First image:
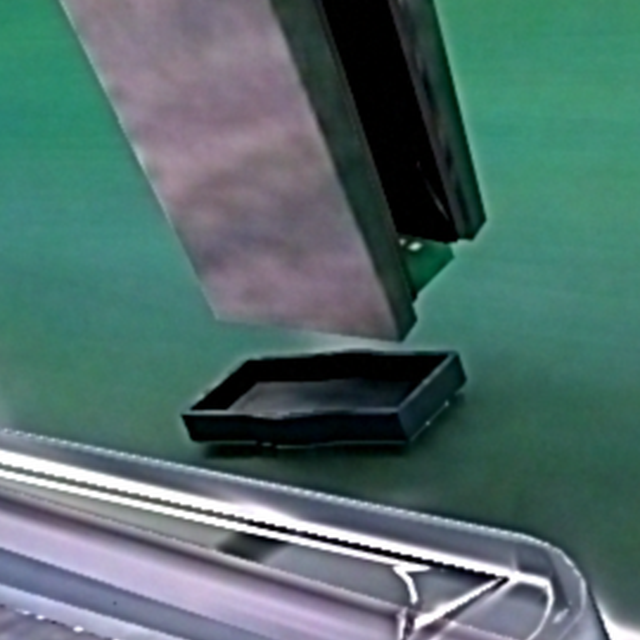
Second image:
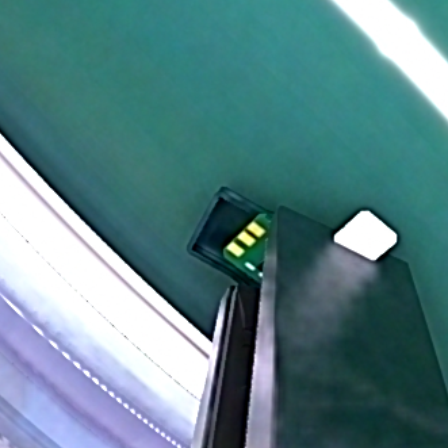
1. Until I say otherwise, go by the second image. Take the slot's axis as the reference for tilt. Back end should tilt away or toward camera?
toward
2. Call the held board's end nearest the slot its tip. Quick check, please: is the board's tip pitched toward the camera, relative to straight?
Yes
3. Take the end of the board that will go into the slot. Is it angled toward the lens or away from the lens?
Toward the lens
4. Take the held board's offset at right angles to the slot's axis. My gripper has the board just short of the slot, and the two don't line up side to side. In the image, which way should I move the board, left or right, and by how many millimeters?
Left, 6.6 mm
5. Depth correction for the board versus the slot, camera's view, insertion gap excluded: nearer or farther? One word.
farther
